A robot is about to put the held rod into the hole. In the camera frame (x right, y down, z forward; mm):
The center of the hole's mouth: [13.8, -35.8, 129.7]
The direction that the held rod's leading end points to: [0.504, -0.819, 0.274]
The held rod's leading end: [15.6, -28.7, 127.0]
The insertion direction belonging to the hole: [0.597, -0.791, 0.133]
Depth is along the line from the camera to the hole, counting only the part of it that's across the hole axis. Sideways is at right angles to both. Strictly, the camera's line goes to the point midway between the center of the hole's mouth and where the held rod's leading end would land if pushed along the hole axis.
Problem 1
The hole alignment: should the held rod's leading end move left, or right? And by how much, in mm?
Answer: left, 5.5 mm
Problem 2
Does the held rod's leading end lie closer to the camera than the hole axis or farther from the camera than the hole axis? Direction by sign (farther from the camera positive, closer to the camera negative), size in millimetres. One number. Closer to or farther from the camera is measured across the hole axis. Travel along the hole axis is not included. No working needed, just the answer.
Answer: -2.5
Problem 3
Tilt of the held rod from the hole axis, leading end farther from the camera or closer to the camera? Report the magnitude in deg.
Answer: farther, 9 degrees
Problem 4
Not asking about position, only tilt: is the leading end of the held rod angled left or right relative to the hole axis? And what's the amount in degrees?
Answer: left, 5 degrees
